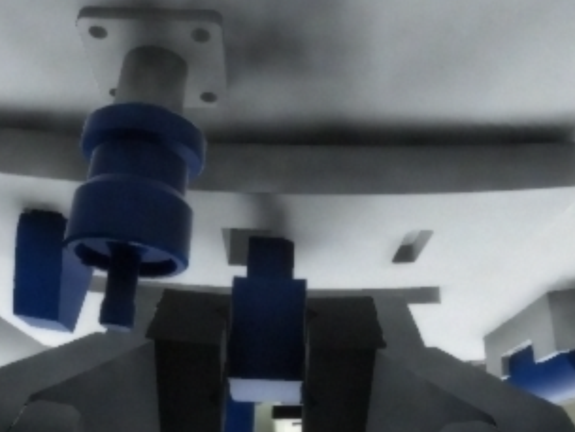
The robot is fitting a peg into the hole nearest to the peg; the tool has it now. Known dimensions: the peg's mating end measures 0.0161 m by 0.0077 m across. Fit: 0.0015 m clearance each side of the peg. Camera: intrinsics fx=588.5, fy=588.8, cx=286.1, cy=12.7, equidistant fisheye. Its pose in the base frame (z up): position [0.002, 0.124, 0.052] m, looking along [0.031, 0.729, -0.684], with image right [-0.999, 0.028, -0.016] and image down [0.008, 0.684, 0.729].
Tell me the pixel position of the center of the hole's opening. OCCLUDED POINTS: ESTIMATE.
(254,249)
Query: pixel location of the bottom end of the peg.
(271,256)
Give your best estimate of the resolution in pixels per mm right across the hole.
5.5
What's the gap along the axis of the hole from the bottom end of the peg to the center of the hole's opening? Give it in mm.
1.1 mm
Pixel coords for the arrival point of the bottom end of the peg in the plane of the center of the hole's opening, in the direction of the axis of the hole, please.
(272,250)
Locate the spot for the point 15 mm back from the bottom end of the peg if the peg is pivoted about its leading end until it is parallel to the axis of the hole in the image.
(269,335)
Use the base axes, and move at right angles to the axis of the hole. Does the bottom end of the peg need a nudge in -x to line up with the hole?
no
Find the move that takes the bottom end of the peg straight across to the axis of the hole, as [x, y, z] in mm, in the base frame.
[3.2, -0.1, 0.0]
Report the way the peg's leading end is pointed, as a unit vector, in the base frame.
[-0.01, 0.08, -1.00]
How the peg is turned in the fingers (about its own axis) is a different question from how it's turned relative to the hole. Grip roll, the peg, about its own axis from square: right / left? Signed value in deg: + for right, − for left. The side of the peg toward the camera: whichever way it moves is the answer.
-0.4
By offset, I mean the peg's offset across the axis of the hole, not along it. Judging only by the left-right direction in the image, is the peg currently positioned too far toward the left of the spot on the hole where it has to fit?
No
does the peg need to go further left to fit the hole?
yes
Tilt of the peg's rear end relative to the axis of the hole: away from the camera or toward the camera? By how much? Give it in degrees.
toward, 4.4°
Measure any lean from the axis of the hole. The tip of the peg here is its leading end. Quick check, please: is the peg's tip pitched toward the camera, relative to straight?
No
